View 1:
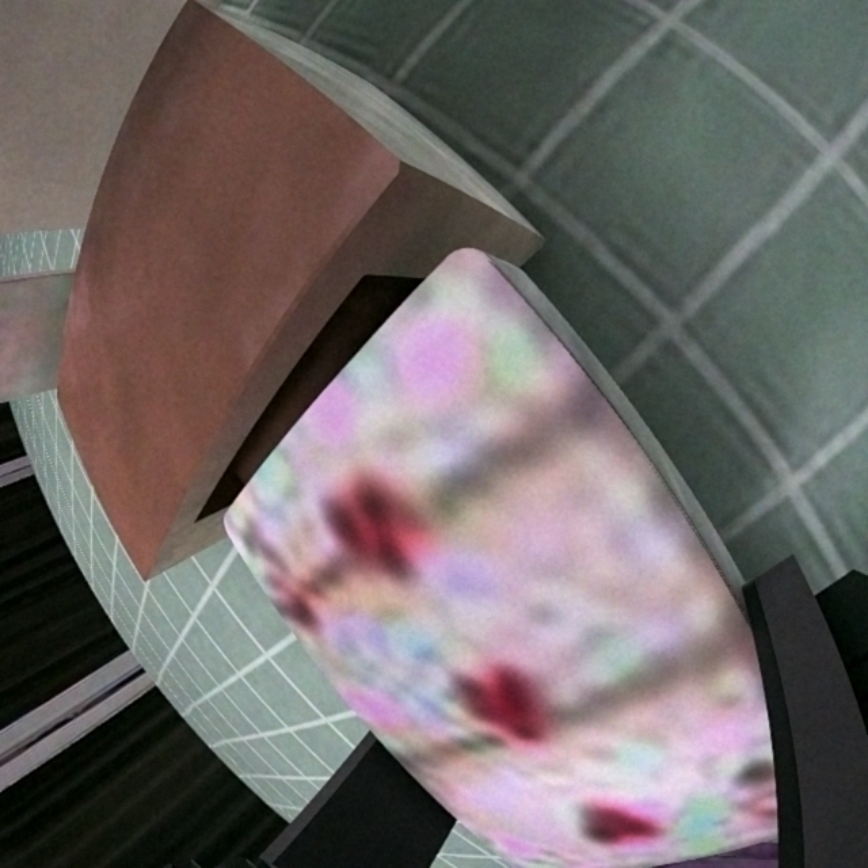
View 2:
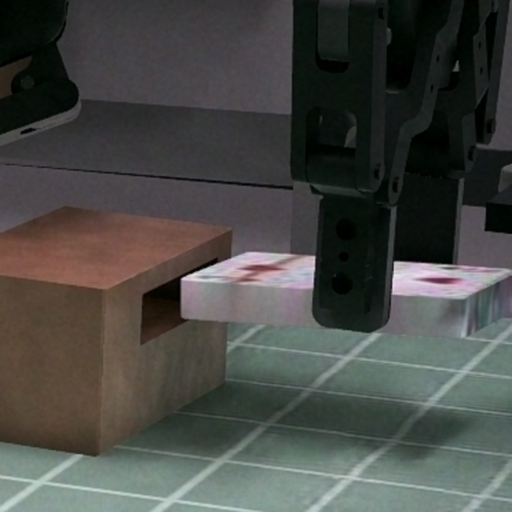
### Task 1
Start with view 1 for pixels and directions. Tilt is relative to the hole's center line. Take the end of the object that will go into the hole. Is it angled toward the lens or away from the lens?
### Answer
Away from the lens

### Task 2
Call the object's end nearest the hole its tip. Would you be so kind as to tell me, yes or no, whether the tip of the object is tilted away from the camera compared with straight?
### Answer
Yes

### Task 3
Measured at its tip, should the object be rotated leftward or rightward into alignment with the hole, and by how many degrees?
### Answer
Leftward, 2°

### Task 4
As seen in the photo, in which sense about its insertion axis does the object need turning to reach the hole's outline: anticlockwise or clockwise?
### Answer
anticlockwise

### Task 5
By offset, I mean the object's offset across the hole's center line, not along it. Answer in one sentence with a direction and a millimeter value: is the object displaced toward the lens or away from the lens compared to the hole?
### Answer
It is displaced 11.1 mm toward the lens.

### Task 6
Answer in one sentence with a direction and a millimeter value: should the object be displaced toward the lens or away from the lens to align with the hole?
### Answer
It should be displaced 11.1 mm away from the lens.

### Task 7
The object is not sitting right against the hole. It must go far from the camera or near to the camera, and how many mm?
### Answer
Far from the camera, by 11.1 mm.

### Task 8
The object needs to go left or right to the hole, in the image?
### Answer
Left
